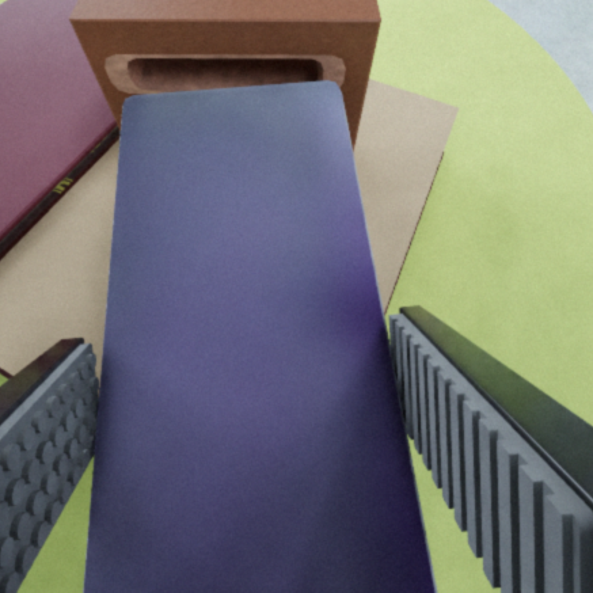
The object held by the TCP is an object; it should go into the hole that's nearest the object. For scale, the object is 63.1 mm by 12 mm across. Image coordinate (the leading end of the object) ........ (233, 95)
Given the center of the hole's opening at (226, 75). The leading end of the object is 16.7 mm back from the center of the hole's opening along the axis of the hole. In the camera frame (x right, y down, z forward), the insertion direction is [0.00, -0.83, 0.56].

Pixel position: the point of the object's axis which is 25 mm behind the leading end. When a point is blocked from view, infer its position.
(237, 168)
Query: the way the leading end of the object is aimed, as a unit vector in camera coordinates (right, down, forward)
[-0.10, -0.90, 0.42]
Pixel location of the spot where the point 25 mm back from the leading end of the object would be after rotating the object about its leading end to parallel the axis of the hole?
(227, 160)
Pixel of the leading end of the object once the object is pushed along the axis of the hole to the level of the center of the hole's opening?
(237, 59)
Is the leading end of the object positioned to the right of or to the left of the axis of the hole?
Right
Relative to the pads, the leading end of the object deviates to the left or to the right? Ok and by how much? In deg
0°
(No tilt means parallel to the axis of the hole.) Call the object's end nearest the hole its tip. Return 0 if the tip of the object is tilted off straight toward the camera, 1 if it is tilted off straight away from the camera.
0
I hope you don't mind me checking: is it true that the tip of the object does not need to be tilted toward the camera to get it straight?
Yes
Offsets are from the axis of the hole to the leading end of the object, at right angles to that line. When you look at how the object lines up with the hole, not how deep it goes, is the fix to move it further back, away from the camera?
Yes
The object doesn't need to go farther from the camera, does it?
Yes, it does.
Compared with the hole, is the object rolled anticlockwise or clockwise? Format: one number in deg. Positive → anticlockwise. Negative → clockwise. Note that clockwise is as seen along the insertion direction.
0
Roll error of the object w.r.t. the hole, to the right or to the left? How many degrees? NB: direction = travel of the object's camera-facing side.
0°
